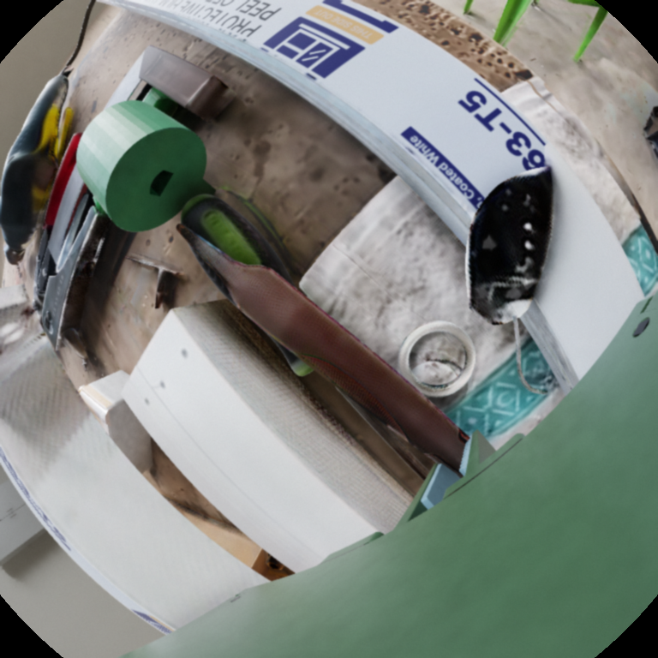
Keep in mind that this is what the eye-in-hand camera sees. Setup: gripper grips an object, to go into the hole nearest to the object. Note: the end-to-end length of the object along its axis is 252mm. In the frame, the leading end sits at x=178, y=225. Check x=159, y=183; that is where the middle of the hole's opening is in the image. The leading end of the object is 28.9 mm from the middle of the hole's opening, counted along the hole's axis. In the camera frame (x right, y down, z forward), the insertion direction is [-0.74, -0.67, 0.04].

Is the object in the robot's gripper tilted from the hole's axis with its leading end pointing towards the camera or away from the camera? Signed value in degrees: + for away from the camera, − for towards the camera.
-7
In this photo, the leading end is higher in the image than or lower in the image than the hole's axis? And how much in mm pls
8.3 mm lower
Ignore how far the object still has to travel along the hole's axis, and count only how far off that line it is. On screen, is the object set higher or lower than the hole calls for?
lower
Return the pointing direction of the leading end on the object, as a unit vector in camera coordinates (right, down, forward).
[-0.76, -0.64, -0.08]
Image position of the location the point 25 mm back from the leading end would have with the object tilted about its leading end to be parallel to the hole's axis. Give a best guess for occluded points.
x=211, y=258
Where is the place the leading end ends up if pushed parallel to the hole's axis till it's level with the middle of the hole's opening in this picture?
x=148, y=195
